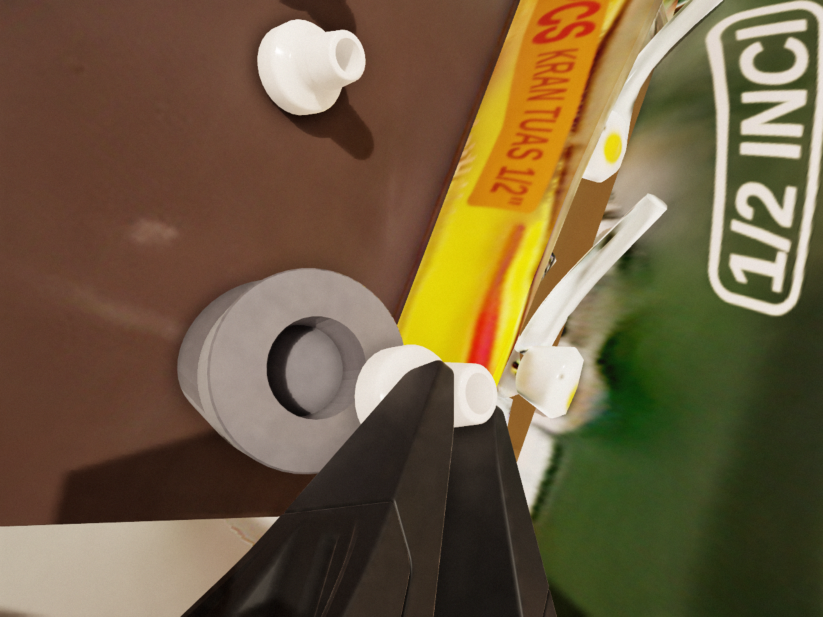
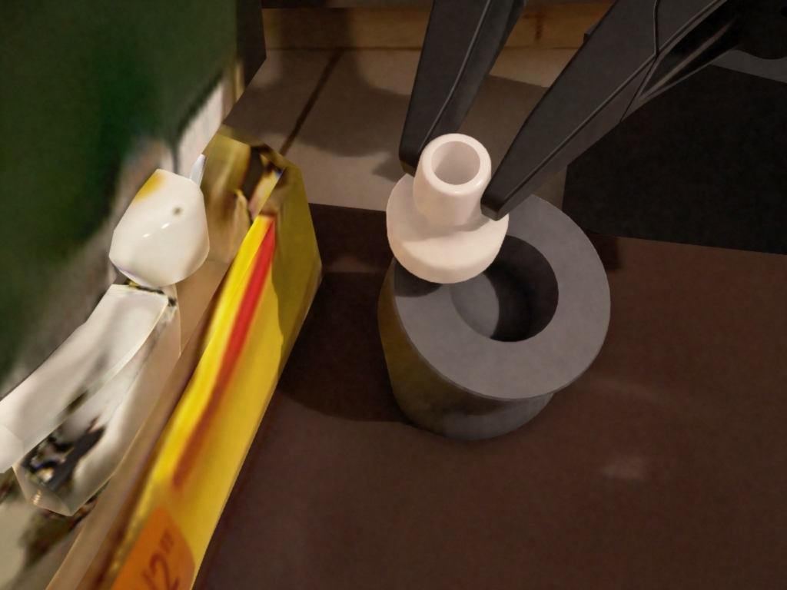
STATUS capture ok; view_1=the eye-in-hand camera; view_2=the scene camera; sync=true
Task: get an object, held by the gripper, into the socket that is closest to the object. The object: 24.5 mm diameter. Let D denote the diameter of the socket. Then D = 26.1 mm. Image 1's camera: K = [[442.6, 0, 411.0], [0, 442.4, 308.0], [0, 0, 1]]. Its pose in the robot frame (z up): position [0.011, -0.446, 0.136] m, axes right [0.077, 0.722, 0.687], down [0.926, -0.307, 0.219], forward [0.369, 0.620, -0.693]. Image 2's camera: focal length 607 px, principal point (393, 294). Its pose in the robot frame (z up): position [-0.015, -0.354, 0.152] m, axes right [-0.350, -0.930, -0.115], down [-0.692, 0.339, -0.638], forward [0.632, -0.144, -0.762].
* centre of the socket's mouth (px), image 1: (319, 366)
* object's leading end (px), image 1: (394, 396)
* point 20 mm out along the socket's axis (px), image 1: (349, 362)
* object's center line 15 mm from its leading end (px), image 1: (435, 395)
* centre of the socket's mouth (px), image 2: (504, 286)
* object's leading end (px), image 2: (444, 230)
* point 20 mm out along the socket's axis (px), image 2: (536, 253)
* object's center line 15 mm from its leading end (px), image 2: (449, 198)
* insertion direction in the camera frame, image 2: [-0.15, 0.32, 0.94]
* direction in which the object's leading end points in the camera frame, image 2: [0.02, 0.30, 0.95]
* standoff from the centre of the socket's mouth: 10 mm
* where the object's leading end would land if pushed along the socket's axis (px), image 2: (434, 248)
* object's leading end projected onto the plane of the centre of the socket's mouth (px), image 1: (377, 396)
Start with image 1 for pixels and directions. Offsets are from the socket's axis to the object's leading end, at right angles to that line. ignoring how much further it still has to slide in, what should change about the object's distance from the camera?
make it closer
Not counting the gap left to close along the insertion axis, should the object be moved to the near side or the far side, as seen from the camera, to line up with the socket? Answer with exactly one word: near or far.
near
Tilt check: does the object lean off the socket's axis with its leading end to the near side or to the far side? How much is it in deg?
10° to the near side
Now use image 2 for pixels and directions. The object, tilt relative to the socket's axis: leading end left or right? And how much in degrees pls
10° right
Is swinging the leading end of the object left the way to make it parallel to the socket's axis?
yes
